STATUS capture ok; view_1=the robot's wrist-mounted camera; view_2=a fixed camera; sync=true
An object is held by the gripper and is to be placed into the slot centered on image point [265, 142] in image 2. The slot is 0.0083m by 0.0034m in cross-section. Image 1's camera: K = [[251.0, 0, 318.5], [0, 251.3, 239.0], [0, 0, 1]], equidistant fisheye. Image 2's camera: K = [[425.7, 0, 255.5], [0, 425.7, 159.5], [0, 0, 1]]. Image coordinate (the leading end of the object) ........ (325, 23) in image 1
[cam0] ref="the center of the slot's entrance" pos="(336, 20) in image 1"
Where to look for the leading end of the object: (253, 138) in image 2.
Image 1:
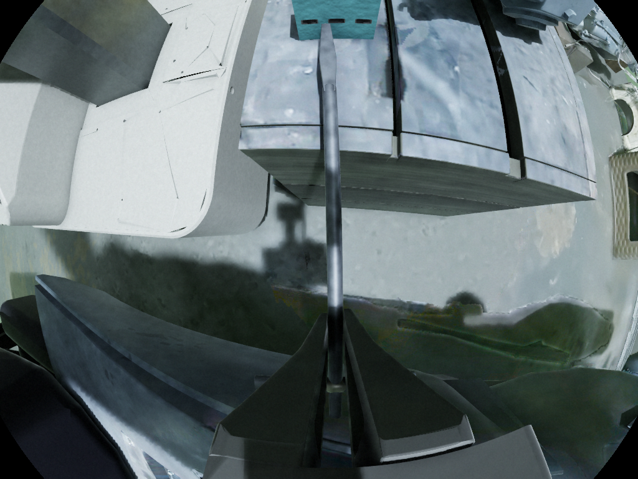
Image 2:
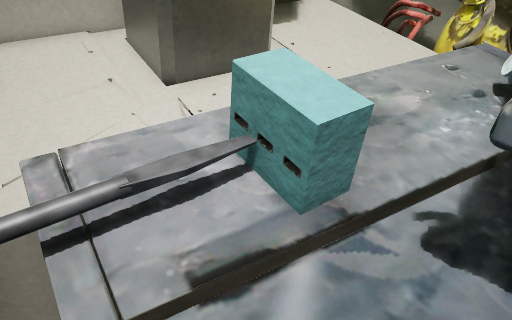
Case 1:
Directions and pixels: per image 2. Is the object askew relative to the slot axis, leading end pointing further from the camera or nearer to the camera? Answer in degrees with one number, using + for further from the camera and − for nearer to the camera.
1

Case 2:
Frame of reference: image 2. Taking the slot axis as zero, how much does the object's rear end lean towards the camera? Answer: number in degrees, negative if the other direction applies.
1

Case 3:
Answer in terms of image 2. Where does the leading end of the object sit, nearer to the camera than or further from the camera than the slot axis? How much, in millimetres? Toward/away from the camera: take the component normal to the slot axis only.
further, 6 mm

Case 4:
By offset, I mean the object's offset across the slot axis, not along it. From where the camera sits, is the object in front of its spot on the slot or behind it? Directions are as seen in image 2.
behind

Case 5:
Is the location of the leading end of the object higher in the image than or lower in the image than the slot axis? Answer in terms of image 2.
higher
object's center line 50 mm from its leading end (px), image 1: (329, 90)
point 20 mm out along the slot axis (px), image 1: (338, 43)
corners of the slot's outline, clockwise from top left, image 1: (329, 19), (344, 18), (343, 22), (329, 23)
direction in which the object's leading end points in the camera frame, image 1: [-0.02, -1.00, -0.03]
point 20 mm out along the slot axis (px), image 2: (217, 160)
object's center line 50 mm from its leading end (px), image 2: (122, 185)
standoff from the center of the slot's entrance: 1 mm
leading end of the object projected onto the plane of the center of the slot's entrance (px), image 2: (254, 137)
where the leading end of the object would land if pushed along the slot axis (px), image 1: (325, 23)

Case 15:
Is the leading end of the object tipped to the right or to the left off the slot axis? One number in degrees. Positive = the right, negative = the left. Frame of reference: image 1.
0

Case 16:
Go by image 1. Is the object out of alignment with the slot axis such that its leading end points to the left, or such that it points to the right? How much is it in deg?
0°
